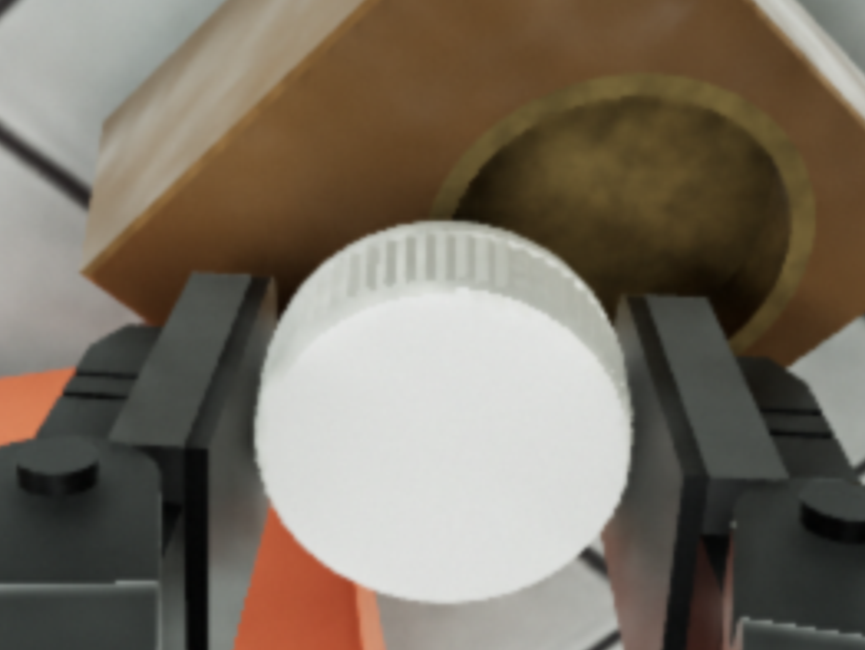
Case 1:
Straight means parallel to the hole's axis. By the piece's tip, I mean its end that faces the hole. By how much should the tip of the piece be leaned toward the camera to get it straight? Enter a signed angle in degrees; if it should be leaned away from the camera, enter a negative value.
10.8°
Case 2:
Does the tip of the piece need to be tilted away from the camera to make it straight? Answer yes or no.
no
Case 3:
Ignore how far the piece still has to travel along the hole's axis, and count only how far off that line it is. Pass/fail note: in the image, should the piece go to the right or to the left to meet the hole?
To the right
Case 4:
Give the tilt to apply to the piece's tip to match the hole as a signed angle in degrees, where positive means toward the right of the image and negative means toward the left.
-3.4°
